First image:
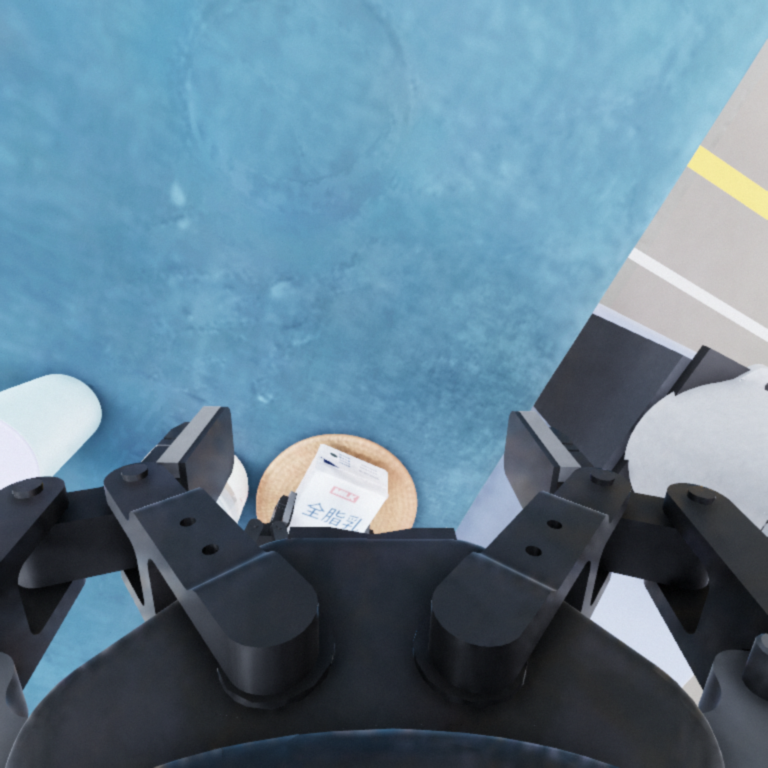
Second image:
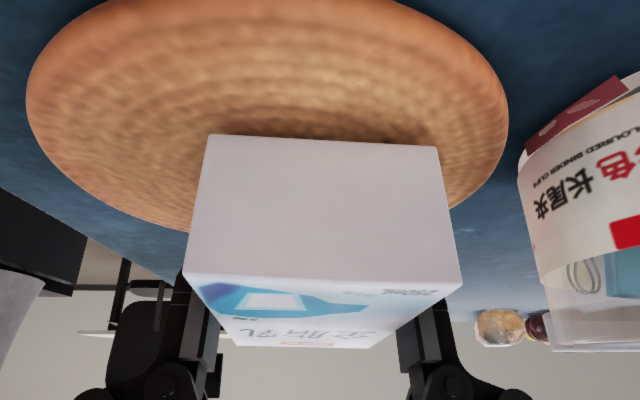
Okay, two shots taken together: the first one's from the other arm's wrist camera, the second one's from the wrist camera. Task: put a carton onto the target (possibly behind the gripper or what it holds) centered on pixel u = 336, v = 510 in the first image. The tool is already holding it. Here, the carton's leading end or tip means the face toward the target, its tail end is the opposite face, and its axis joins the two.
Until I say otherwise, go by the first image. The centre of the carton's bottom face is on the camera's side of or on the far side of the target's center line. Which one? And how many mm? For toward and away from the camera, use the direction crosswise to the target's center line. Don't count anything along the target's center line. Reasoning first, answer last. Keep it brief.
The first image: leading end at (329, 498), target at (336, 510)
The second image: leading end at (312, 223), target at (280, 186)
Let g be the gap along the axis, d the offset away from the first image's camera, and s the offset to the right in the first image
s ≈ -7.3 mm
In the first image it looks -9.6 mm out along the axis: 0.57 g + 0.82 d + 0.01 s = -9.6
In the second image it looks 14.3 mm out along the axis: 0.91 g - 0.39 d + 0.15 s = 14.3
Solving: g = 9.2 mm, d = -18.0 mm
Final answer: camera's side, 18.0 mm
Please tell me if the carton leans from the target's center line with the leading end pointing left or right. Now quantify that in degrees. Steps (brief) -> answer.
Leading end at (329, 498)
30 mm back along its center line: (326, 521)
If it were straight, that would be at (327, 518)
The difference has a component of 0.8 px left
At about 1.15 px/mm, that's 0.8 / 1.15 = 0.7 mm
Its tail end leans asin(0.7 / 30) = 1° that way, so its leading end points right
Final answer: right, 1°
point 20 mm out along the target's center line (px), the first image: (335, 523)
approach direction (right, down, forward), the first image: [-0.03, -0.34, 0.94]
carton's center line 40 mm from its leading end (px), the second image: (311, 327)
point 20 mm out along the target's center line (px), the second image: (278, 238)
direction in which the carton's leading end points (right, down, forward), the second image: [0.00, -0.87, 0.50]
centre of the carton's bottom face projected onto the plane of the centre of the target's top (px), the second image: (312, 202)
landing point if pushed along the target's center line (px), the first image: (330, 493)
